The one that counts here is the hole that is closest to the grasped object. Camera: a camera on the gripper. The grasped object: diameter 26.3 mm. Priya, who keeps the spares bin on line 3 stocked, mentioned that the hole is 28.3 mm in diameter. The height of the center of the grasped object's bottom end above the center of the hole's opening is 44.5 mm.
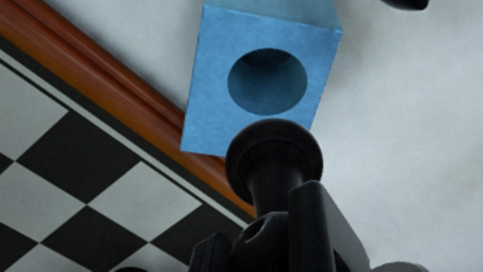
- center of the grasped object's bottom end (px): (273, 159)
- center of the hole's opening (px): (267, 83)
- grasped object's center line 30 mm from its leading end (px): (279, 230)
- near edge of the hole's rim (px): (265, 48)
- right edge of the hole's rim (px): (307, 80)
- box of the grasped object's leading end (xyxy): [225, 116, 320, 199]
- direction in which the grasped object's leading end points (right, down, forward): [-0.04, -0.38, 0.92]
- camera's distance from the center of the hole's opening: 17.3 cm
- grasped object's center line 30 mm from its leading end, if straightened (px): (280, 250)
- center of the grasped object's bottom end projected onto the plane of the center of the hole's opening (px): (267, 72)
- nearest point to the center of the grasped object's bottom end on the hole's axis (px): (273, 171)

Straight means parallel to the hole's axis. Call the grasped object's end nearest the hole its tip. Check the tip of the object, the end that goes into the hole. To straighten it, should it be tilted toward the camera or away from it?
Toward the camera

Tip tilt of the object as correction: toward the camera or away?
As correction, the tip should be tilted 11.3° toward the camera.

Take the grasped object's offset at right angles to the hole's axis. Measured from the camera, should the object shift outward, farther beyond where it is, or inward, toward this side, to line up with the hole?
Outward
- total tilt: 11.3 deg
